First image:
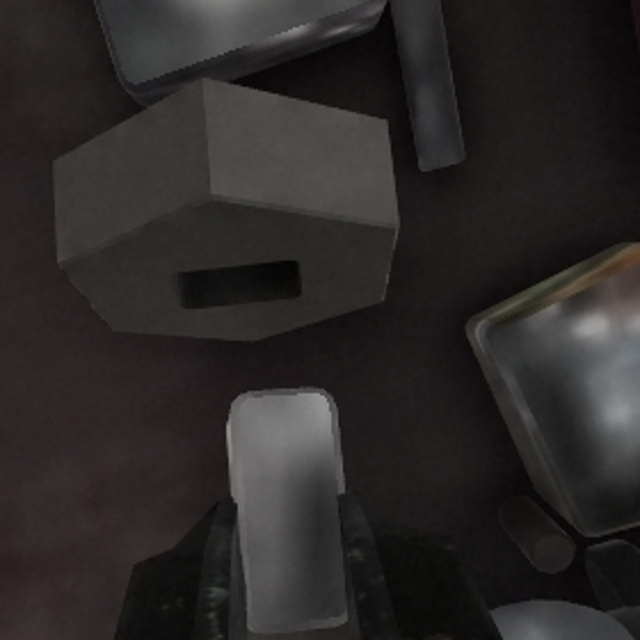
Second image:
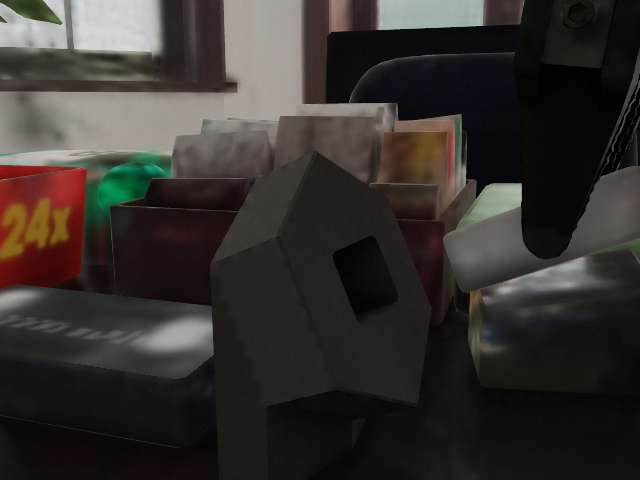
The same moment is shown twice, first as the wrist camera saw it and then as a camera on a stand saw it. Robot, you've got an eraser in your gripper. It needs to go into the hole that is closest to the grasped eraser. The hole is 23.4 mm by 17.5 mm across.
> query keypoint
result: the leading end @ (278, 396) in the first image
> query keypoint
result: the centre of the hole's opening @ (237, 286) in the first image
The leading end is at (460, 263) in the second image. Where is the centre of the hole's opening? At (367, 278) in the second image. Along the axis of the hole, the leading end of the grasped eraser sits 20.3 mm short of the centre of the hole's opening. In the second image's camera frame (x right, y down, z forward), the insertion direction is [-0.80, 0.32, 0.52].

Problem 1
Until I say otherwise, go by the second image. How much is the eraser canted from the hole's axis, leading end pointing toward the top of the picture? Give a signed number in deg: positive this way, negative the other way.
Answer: -1
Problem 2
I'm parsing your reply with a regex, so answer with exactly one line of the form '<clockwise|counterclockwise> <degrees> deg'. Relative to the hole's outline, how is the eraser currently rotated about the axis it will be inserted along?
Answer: clockwise 10 deg
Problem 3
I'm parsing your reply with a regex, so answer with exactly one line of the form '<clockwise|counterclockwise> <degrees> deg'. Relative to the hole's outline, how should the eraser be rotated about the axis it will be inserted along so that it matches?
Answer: counterclockwise 10 deg
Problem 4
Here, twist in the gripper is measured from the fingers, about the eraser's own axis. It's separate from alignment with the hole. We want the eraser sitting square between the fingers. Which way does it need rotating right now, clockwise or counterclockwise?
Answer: It needs rotating counterclockwise, by 8°.
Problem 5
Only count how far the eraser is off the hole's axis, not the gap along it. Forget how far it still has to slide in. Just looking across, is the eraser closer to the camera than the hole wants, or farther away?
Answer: farther away
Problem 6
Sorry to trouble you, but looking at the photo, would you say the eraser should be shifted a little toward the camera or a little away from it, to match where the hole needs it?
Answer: toward
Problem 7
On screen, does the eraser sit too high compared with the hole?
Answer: No
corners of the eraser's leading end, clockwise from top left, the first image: (235, 389), (330, 384), (317, 404), (231, 408)
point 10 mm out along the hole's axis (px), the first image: (241, 338)
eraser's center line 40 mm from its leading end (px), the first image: (298, 619)
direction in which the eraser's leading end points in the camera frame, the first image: [-0.08, -0.98, 0.18]
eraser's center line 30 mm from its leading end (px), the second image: (595, 217)
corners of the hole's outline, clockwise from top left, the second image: (330, 253), (374, 233), (400, 299), (360, 328)
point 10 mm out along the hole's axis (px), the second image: (404, 265)
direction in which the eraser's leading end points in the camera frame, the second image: [-0.79, 0.33, 0.52]
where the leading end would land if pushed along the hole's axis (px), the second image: (383, 288)
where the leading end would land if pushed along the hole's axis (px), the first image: (269, 291)
